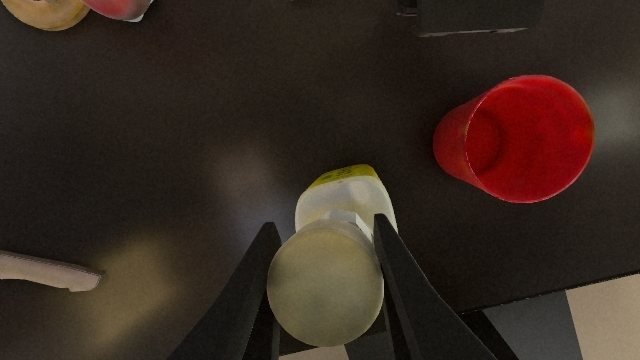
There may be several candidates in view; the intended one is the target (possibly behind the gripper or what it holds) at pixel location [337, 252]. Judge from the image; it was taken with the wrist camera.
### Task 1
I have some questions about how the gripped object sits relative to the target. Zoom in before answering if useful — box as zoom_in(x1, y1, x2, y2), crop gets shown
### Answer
zoom_in(250, 160, 410, 320)
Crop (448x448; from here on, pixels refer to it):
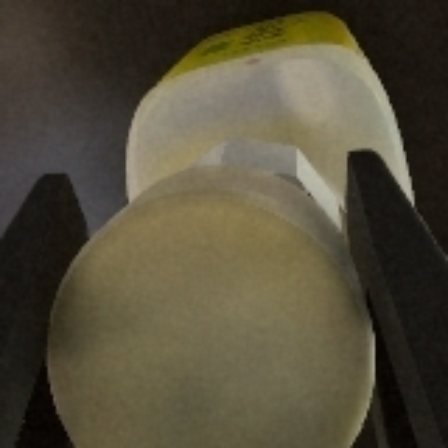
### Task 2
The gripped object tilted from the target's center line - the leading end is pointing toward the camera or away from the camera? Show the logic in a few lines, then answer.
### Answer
If it were straight, the gripped object would be seen about 25° from end-on
It's seen about 17° from end-on
Its tail end leans 25 - 17 = 8° toward the camera, so its leading end points away from the camera
Answer: Away
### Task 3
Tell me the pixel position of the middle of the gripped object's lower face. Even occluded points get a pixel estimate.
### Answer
[222, 299]
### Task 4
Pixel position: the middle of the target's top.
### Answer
[244, 257]
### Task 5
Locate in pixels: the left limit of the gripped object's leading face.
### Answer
[91, 272]
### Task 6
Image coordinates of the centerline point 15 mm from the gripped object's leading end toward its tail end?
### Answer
[212, 341]
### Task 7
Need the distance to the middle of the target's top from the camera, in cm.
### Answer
11.9 cm
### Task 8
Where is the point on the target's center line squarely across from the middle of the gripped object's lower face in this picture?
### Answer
[237, 305]
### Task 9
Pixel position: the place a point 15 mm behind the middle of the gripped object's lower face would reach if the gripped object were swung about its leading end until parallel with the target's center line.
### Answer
[210, 360]
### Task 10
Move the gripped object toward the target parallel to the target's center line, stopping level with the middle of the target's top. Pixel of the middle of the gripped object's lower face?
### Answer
[231, 253]
